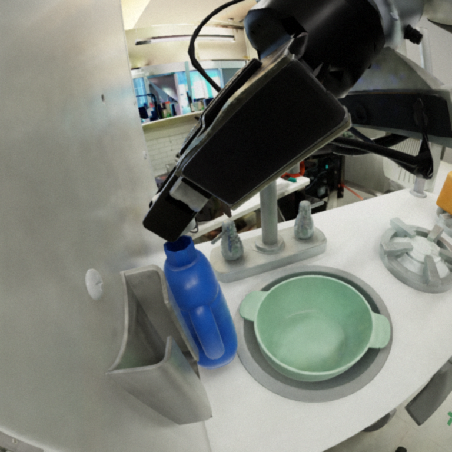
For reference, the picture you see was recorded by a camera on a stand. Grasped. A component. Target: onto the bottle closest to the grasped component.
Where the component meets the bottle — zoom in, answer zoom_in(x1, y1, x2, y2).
zoom_in(120, 180, 220, 280)
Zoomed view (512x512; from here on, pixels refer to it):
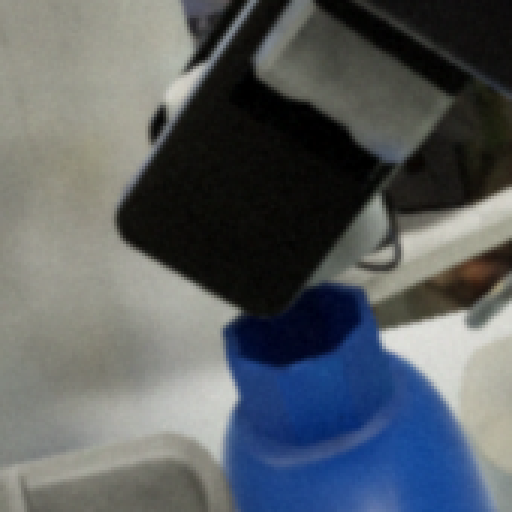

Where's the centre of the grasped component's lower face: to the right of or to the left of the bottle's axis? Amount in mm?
1.7 mm right

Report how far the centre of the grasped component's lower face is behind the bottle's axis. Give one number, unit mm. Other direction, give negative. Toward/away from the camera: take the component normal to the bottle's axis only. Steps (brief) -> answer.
Leading end at (289, 249), bottle at (298, 324)
Gap along the axis ≈ 6.9 mm
Pushed straight on, it lands at (303, 295)
Its miss has a component of 26.2 px away from the viewer
Scale that way ≈ 4.23 px/mm
Offset = 26.2 / 4.23 = 6.2 mm
So: +6.2
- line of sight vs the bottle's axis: 58 degrees
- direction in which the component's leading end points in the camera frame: [0.15, 0.87, 0.47]
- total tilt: 3 degrees
